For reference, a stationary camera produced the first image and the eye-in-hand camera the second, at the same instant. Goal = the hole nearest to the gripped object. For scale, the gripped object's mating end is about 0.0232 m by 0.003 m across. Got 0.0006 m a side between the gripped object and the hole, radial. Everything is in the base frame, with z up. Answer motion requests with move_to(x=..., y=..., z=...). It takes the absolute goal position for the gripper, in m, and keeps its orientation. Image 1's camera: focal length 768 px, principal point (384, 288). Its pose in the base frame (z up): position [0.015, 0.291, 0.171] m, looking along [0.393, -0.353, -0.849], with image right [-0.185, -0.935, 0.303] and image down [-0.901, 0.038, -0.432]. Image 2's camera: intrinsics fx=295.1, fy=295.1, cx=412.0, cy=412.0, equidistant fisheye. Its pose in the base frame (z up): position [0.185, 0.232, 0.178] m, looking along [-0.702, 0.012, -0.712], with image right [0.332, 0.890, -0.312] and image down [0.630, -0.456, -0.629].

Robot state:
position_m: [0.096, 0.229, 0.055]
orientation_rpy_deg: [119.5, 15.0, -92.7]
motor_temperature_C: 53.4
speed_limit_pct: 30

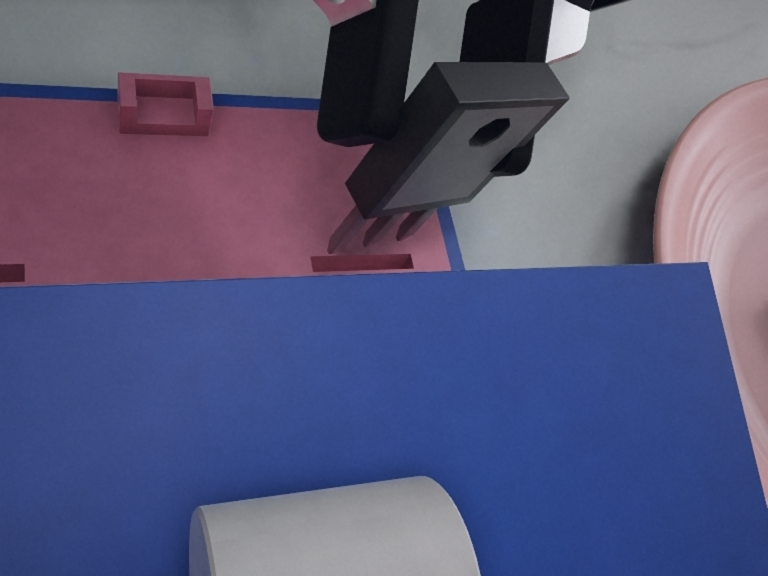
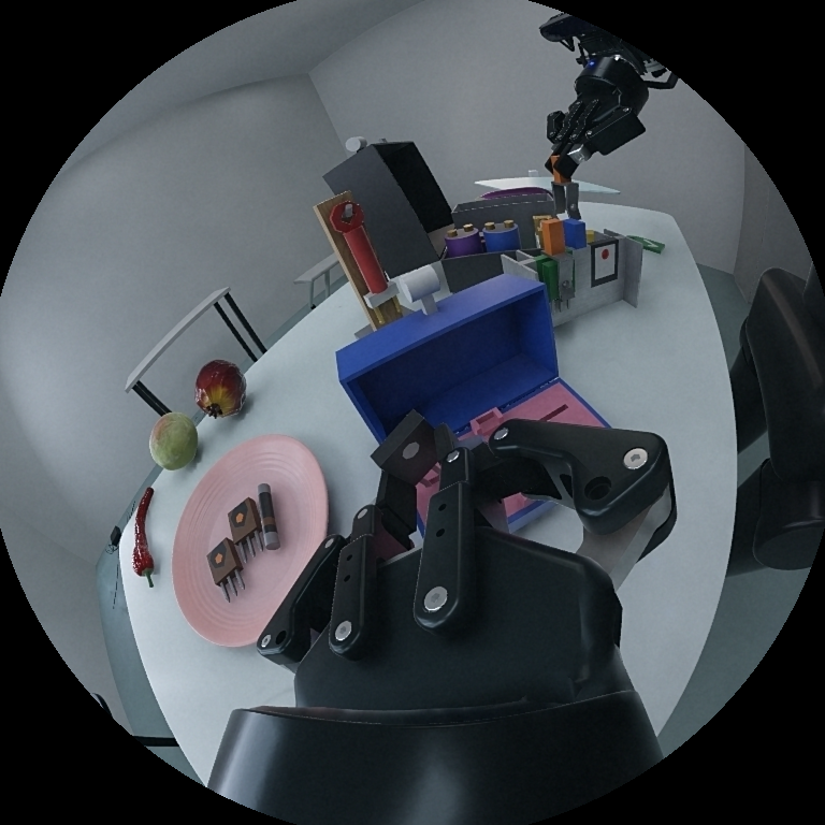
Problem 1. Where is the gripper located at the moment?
[0.096, 0.229, 0.055]
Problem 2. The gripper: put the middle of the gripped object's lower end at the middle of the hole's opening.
move_to(x=0.094, y=0.228, z=0.050)
